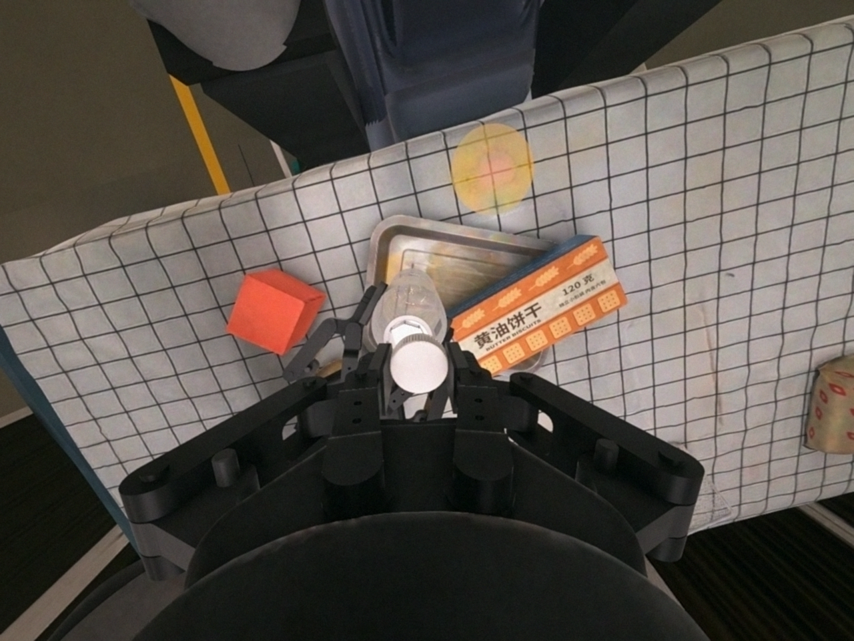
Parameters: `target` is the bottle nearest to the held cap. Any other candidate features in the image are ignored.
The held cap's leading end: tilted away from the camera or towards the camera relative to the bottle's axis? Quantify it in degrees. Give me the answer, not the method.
0 degrees

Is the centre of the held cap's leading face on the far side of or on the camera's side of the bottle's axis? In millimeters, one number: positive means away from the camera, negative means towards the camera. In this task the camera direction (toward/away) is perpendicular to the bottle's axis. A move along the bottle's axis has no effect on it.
2.8

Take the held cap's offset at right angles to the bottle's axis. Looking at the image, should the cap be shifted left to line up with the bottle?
Yes
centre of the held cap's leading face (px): (419, 358)
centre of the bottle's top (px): (406, 344)
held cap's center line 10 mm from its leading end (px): (419, 366)
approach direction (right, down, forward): [-0.04, -0.26, 0.97]
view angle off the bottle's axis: 20 degrees
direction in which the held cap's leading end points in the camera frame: [-0.03, -0.26, 0.96]
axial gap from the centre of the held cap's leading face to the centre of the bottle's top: 13.6 mm
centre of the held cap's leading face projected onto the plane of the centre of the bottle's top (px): (418, 349)
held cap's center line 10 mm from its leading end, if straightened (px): (419, 366)
